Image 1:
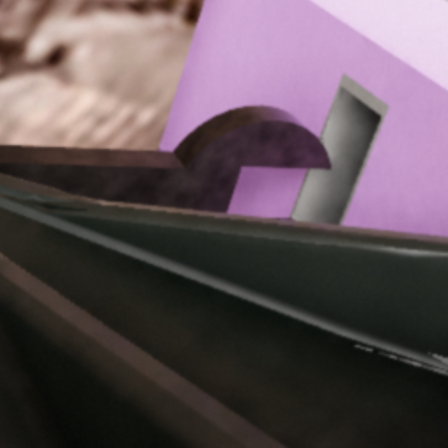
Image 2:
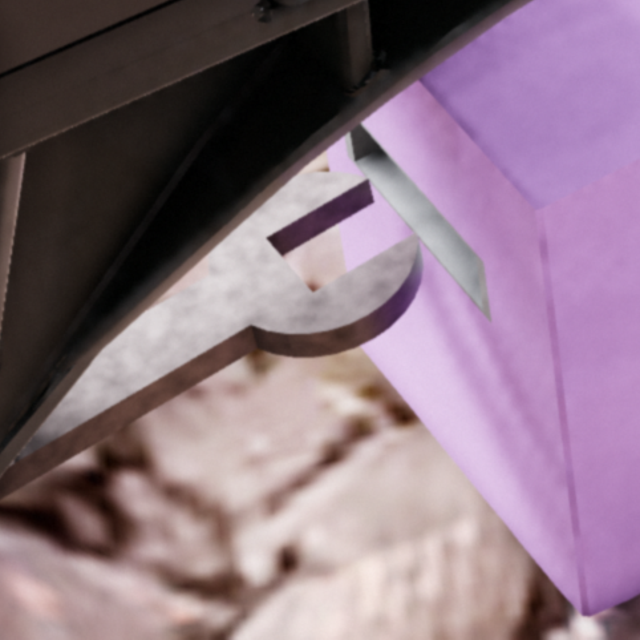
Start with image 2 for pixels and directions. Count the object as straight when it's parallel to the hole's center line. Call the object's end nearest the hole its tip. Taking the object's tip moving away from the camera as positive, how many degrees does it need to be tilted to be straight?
2°
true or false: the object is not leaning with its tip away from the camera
true
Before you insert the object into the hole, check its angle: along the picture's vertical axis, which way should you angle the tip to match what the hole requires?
Down
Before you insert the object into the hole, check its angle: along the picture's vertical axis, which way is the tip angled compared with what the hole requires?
Up
